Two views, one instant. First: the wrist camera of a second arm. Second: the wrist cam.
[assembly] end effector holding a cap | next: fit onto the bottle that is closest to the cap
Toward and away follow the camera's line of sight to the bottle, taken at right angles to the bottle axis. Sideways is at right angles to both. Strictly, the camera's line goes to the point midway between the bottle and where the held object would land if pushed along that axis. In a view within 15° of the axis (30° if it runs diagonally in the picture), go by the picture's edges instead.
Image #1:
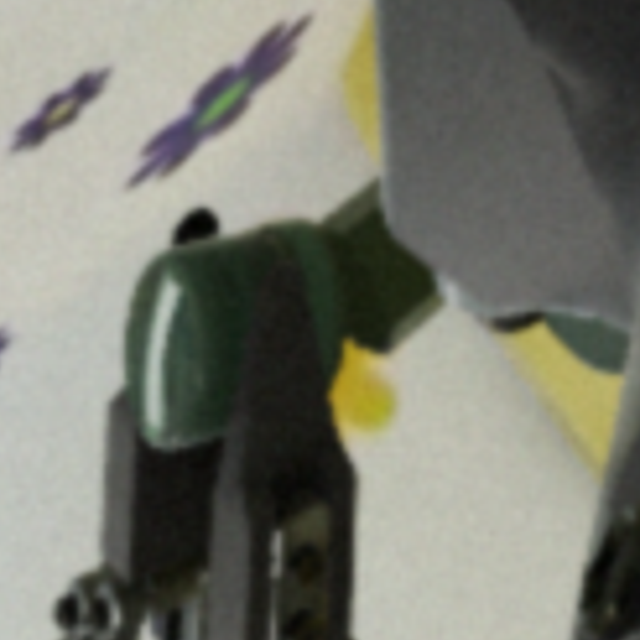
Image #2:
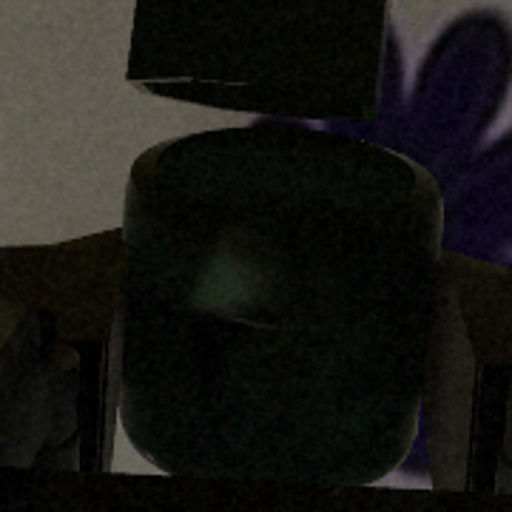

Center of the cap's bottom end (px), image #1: (308, 311)
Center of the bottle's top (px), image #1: (349, 290)
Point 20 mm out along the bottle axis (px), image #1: (256, 367)
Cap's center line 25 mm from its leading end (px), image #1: (180, 343)
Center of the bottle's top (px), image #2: (254, 100)
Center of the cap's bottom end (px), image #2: (286, 169)
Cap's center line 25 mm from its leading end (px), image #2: (269, 400)
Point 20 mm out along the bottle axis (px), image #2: (230, 301)
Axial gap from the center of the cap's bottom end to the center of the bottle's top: 6.6 mm
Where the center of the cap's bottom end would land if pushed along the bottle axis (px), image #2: (294, 104)
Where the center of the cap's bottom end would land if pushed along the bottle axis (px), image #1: (337, 287)

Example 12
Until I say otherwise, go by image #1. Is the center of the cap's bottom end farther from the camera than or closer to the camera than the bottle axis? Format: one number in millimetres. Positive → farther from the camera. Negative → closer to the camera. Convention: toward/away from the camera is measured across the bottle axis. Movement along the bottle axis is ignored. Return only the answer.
3.6

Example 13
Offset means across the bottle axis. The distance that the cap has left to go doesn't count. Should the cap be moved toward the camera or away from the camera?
toward the camera

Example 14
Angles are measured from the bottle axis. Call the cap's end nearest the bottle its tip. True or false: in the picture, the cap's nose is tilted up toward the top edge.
False

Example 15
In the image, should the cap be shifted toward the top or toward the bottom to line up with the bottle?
Toward the bottom
